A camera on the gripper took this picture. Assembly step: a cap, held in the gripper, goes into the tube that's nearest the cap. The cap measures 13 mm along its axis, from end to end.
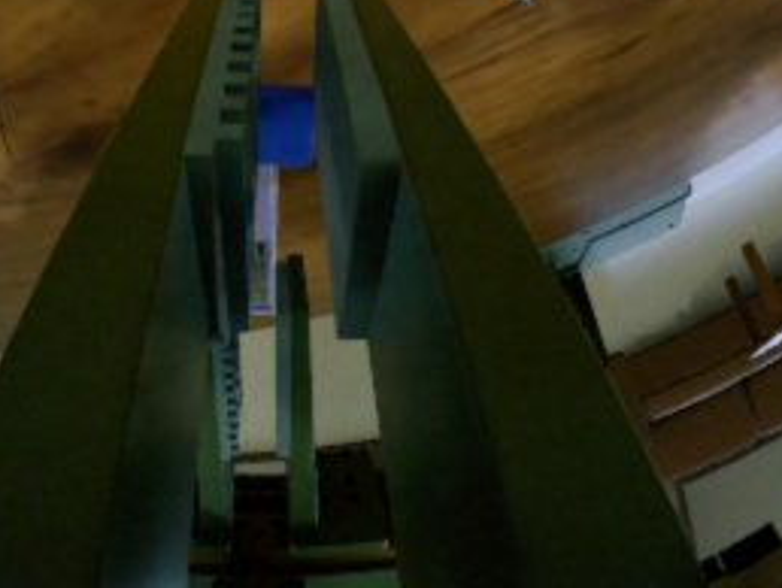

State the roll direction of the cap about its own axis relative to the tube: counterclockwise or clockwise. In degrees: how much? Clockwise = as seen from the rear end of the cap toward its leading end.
Clockwise, 3°
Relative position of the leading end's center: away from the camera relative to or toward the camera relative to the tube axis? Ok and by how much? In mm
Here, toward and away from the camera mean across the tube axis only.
Toward, 4.4 mm
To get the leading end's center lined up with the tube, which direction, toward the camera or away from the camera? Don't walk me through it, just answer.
Away
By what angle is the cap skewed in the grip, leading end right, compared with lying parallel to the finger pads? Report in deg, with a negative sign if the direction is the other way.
0
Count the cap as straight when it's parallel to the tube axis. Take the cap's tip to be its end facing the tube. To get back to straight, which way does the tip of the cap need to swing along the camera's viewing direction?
Away from the camera
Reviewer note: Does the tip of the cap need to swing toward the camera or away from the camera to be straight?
The tip needs to swing 17° away from the camera.
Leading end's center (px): (283, 159)
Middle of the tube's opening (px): (248, 174)
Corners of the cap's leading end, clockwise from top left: (255, 152), (311, 153), (312, 166), (253, 165)
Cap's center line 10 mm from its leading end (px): (284, 107)
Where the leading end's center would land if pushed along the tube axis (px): (282, 193)
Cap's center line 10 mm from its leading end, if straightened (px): (283, 119)
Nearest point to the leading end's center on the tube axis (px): (245, 138)
